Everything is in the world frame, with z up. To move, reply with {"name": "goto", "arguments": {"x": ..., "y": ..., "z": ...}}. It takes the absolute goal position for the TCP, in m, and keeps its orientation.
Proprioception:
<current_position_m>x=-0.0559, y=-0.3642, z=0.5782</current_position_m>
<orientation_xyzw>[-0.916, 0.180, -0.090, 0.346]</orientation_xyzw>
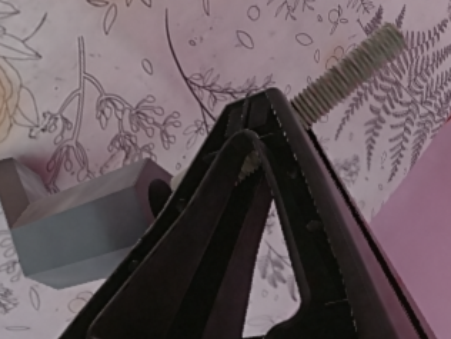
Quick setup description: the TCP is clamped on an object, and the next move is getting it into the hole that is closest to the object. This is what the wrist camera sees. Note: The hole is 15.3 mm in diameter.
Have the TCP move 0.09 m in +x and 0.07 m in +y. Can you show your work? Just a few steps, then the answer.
Now at x=-0.0559, y=-0.3642, z=0.5782
Move by x=0.0900, y=0.0700, z=0.0000
x: -0.0559 + 0.0900 = 0.0341
y: -0.3642 + 0.0700 = -0.2942
z: 0.5782 + 0.0000 = 0.5782
=> {"name": "goto", "arguments": {"x": 0.0341, "y": -0.2942, "z": 0.5782}}
